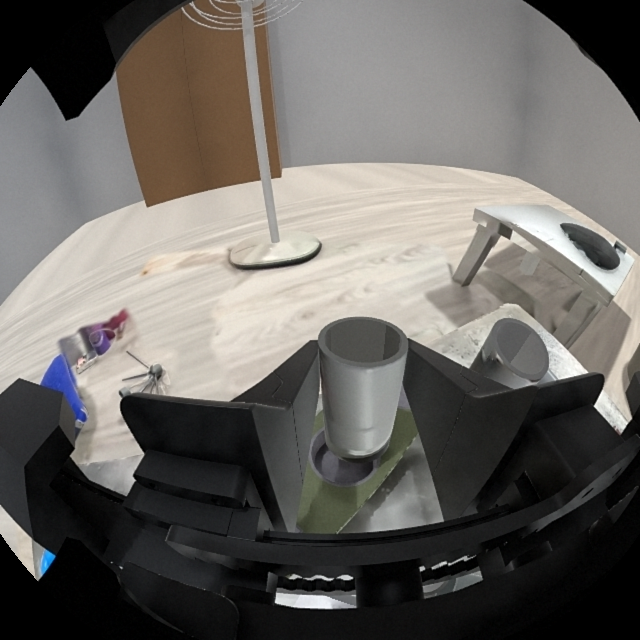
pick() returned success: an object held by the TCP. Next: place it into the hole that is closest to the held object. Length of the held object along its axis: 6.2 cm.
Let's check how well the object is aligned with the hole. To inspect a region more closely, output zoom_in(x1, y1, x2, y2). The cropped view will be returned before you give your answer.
zoom_in(230, 290, 460, 520)
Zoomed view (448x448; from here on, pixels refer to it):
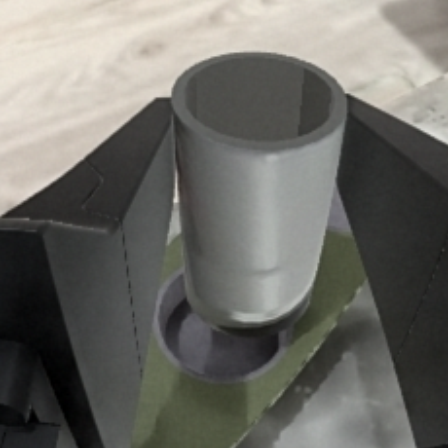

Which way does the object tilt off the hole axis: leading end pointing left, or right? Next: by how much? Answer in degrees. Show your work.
Leading end at (247, 285)
50 mm back along its center line: (256, 144)
If it were straight, that would be at (262, 187)
The difference has a component of 8.0 px left
At about 5.06 px/mm, that's 8.0 / 5.06 = 1.6 mm
Its rear end leans asin(1.6 / 50) = 2° that way, so its leading end points right
Answer: Right, 2 degrees

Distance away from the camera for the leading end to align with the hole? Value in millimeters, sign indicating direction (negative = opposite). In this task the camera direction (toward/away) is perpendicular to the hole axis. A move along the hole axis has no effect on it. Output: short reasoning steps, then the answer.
Leading end at (247, 285), hole at (222, 317)
Gap along the axis ≈ 7.7 mm
Pushed straight in, it lands at (246, 295)
Its miss has a component of 23.9 px away from the camera
Scale that way ≈ 3.27 px/mm
Offset = 23.9 / 3.27 = 7.3 mm
Answer: -7.3

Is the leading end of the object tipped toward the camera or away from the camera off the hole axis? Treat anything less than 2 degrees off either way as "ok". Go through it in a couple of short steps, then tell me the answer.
If it were straight, the object would be seen about 22° from end-on
It's seen about 35° from end-on
Its rear end leans 35 - 22 = 13° away from the camera, so its leading end points toward the camera
Answer: Toward

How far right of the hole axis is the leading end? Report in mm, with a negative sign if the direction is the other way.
+5.8

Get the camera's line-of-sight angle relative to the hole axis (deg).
18 degrees

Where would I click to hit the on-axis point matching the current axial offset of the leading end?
(223, 308)
